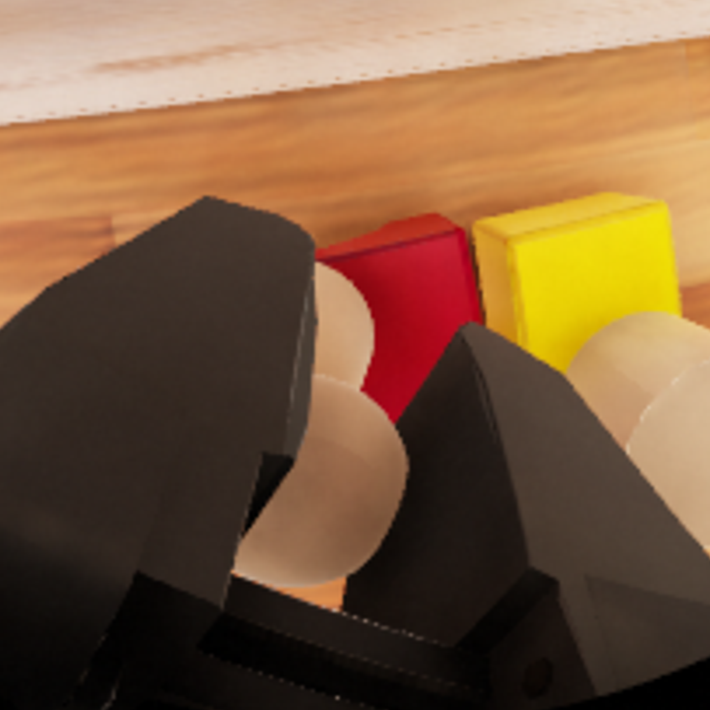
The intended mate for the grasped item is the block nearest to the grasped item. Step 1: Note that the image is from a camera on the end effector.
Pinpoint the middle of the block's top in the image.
x=292, y=359
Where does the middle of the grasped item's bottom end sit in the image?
x=290, y=337
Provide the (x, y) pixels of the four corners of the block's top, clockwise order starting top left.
x=84, y=298, x=465, y=225, x=498, y=405, x=126, y=473
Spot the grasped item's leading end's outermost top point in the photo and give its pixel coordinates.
x=290, y=258
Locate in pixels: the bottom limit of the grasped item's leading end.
x=290, y=413
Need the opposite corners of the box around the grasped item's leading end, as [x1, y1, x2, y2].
[208, 258, 373, 413]
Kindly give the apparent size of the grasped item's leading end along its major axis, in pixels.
165 px
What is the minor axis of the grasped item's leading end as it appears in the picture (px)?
155 px
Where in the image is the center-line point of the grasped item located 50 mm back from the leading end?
x=295, y=478
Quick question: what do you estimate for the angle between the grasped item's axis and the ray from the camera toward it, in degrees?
15.3°
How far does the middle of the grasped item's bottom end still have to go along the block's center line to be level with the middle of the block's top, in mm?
5.4 mm
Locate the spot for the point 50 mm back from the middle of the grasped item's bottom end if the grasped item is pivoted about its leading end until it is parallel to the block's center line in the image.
x=277, y=465
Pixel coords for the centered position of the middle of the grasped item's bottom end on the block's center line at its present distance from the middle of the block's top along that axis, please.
x=291, y=368
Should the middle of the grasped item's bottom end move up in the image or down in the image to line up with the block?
down
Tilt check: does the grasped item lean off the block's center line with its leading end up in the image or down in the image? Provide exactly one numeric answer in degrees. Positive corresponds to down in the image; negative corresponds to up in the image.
-1.5
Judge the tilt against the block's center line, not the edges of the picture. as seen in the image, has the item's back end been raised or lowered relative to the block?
it's been lowered.
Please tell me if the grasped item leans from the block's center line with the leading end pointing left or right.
left
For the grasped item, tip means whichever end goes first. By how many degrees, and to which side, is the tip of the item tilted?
1.7° to the left
